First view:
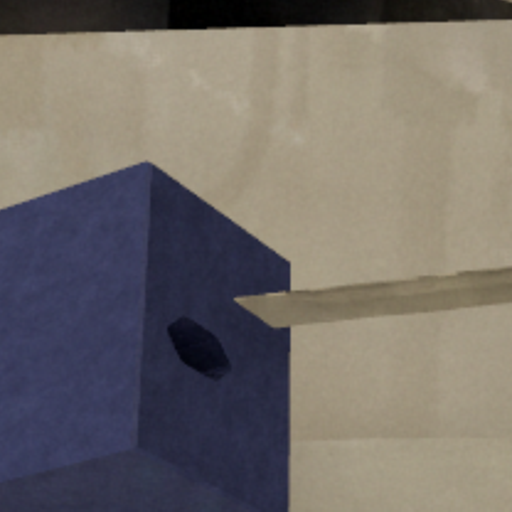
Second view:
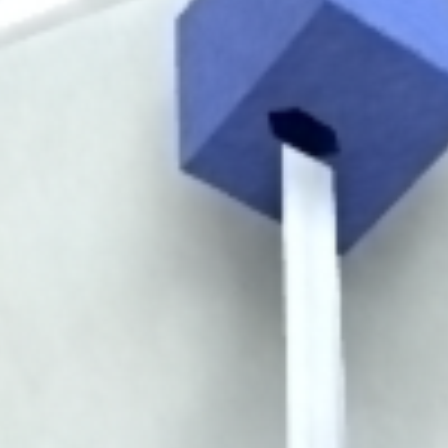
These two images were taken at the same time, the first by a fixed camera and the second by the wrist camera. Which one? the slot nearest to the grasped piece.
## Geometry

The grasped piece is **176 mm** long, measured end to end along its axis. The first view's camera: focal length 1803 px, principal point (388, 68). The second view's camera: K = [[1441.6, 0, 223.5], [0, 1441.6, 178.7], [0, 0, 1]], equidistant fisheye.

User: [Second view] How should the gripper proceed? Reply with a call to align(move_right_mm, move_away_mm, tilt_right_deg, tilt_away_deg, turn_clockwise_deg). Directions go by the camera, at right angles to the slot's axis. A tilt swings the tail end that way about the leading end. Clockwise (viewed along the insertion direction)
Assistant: align(0.1, 2.3, 4, -7, 0)
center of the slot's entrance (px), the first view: (199, 348)
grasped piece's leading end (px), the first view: (254, 313)
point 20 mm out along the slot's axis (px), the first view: (350, 307)
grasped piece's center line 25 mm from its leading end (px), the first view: (454, 291)
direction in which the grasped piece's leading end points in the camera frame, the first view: [-0.88, 0.15, 0.45]
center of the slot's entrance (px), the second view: (304, 133)
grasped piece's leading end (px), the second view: (307, 156)
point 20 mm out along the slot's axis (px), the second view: (317, 223)
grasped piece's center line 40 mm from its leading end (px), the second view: (315, 398)
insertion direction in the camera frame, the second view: [-0.04, -0.62, 0.79]
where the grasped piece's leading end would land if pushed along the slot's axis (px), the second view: (302, 120)
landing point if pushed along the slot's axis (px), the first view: (192, 330)

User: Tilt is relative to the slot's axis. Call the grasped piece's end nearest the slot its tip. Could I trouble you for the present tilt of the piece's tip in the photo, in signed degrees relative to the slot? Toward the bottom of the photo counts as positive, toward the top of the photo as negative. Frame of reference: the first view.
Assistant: -8°

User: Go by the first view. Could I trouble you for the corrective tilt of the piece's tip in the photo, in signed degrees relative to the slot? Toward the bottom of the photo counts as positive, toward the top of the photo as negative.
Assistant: +8°
